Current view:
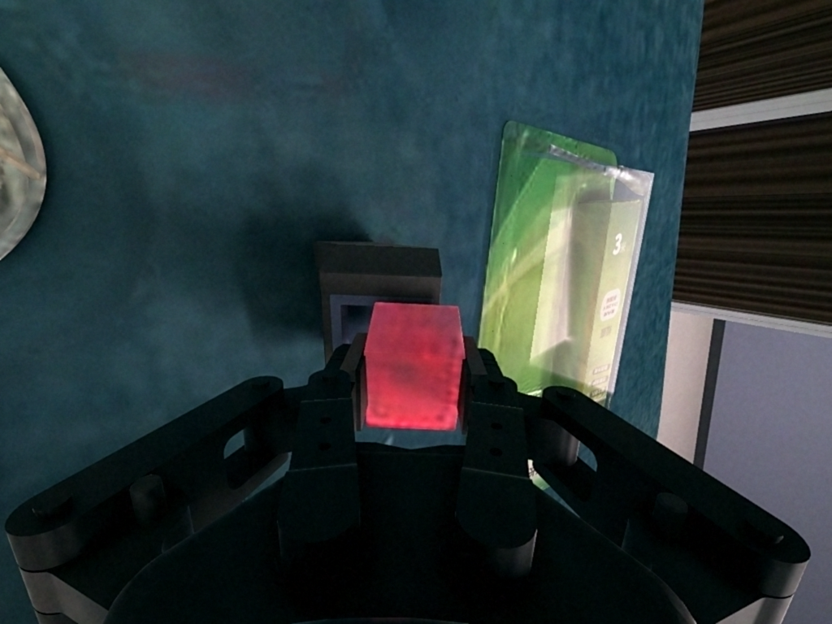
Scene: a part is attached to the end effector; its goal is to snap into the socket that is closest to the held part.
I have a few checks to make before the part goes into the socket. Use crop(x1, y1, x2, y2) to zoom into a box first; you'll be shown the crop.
crop(270, 180, 570, 480)
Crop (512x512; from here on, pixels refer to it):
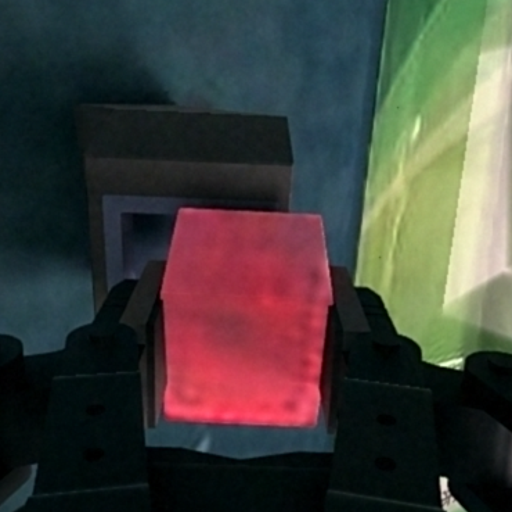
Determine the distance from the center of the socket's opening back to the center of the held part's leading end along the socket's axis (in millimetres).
5.3
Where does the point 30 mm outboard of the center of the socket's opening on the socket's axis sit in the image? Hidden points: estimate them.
(178, 346)
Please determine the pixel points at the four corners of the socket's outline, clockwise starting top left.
(120, 212), (260, 218), (254, 339), (125, 334)
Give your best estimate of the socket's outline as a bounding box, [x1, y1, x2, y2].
[120, 212, 260, 339]
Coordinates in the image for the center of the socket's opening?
(190, 279)
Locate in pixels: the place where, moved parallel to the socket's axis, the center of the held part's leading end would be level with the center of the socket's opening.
(247, 261)
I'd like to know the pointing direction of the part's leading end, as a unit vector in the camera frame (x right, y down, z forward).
[0.02, -0.52, 0.85]
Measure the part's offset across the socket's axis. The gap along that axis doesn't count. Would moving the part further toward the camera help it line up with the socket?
No
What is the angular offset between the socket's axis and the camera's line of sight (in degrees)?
31
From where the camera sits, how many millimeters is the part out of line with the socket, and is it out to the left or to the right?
14.6 mm, to the right
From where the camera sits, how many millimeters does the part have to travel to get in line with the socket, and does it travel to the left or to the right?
14.6 mm, to the left
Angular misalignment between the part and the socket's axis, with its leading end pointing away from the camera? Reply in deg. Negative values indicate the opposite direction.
-6
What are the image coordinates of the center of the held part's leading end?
(247, 271)
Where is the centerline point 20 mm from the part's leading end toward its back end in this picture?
(245, 322)
